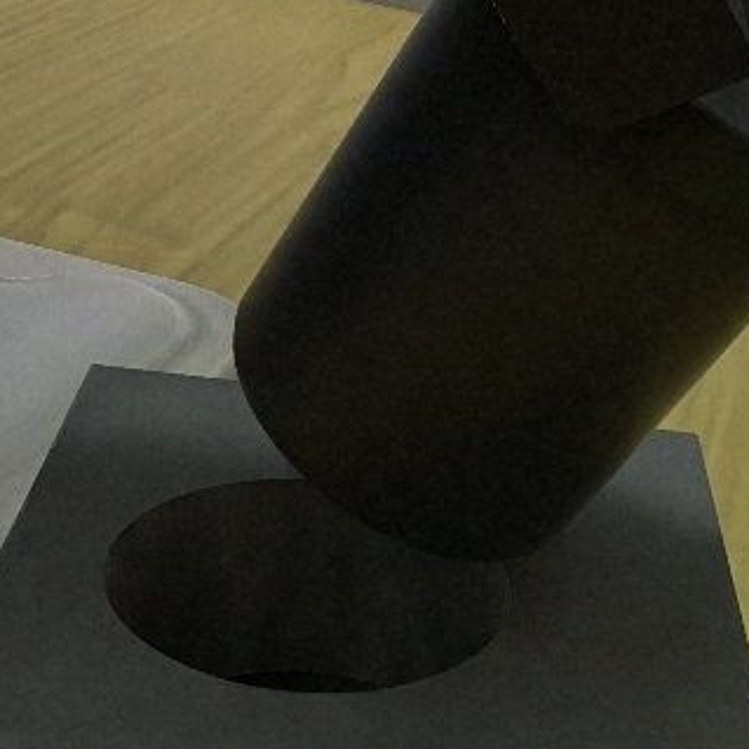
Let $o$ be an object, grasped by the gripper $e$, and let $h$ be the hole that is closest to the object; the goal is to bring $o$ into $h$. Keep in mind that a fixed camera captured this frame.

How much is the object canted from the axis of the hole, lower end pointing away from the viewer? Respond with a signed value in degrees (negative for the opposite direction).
12

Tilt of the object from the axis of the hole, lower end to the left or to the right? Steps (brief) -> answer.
Lower end at (404, 418)
50 mm back along its center line: (602, 158)
If it were straight, that would be at (437, 67)
The difference has a component of 168.8 px to the right
At about 7.85 px/mm, that's 168.8 / 7.85 = 21.5 mm
Its upper end leans asin(21.5 / 50) = 25° that way, so its lower end points to the left
Answer: left

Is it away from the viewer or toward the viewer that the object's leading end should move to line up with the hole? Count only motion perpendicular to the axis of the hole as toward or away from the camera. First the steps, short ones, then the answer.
Lower end at (404, 418), hole at (312, 575)
Gap along the axis ≈ 19.1 mm
Pushed straight in, it lands at (393, 532)
Its miss has a component of 50.1 px away from the viewer
Scale that way ≈ 3.51 px/mm
Offset = 50.1 / 3.51 = 14.3 mm
Answer: toward

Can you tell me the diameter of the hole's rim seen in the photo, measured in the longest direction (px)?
407 px

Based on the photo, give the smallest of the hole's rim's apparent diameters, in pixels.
213 px

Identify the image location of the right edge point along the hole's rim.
(511, 592)

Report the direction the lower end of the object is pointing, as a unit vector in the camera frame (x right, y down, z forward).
[-0.58, 0.59, 0.56]

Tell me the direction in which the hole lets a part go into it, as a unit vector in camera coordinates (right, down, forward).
[-0.16, 0.83, 0.54]

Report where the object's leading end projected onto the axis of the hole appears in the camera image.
(320, 457)

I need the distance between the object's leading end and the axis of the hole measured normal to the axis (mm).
18.1 mm

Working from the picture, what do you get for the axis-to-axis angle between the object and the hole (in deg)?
28°
